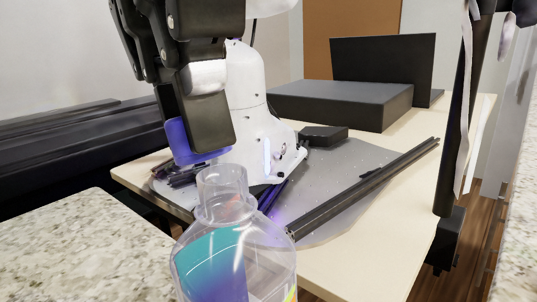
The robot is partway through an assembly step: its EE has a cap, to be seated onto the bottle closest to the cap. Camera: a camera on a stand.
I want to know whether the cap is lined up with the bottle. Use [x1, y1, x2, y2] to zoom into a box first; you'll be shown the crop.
[140, 90, 290, 240]
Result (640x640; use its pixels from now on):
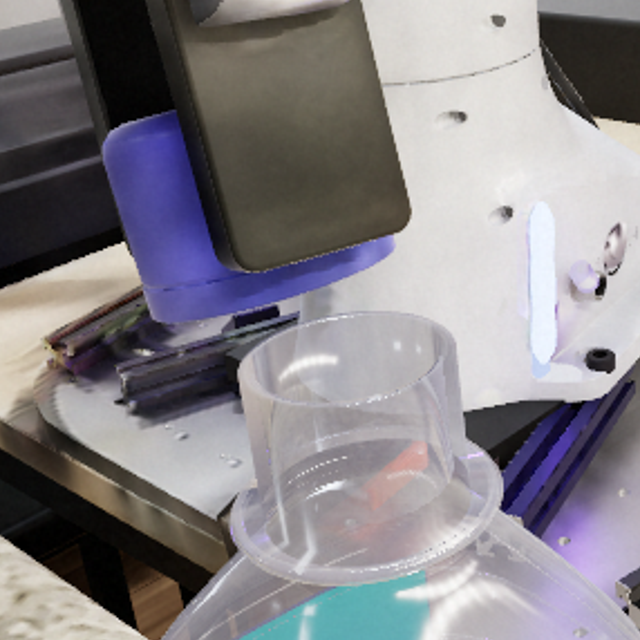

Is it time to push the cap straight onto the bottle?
Not yet. Swing the cap's top 8.2° right and 12.8° closer to the camera, pivoting on its lower end. Move the cap 7 mm right and 15 mm closer to the camera. Then push it straight on.
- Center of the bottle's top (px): x=348, y=356
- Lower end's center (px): x=276, y=281
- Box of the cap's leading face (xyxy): [152, 243, 396, 324]
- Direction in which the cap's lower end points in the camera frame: [0.25, 0.95, 0.20]
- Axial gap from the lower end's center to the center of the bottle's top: 5 mm
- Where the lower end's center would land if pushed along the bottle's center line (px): x=282, y=316
